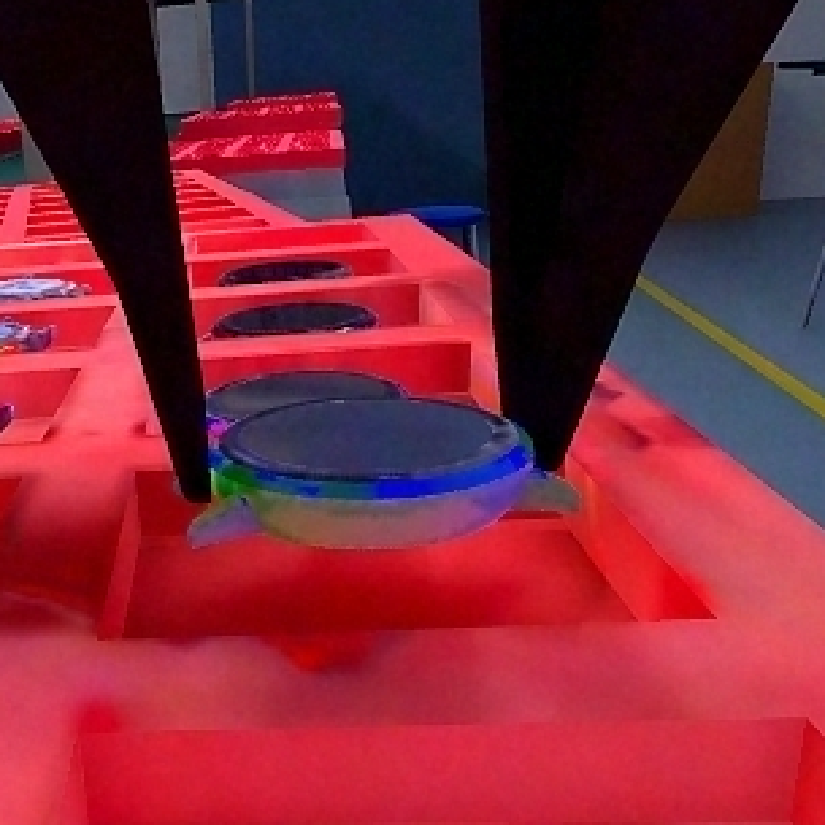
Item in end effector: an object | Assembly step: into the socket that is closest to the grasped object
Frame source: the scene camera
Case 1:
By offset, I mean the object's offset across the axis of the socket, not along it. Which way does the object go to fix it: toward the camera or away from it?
Toward the camera, 3 mm.
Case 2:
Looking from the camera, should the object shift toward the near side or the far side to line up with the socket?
Near side
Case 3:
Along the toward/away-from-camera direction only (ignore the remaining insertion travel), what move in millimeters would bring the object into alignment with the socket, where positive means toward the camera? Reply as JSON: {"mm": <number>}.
{"mm": 3}
